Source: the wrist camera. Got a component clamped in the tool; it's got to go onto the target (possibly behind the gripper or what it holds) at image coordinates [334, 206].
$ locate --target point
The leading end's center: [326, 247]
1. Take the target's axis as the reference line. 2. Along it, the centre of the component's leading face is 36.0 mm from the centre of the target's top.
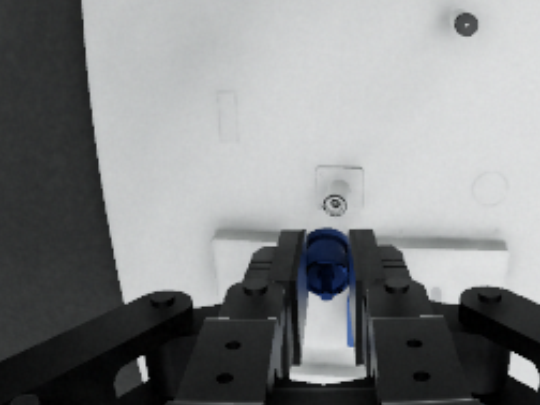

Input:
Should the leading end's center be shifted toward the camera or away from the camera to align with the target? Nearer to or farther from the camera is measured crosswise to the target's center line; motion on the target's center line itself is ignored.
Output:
Away
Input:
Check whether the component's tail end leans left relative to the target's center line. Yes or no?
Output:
No
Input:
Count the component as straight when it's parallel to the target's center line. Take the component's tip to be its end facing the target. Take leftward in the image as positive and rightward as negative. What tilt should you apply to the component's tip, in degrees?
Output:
-8°
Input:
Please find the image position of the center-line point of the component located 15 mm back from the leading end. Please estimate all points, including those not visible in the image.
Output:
[326, 279]
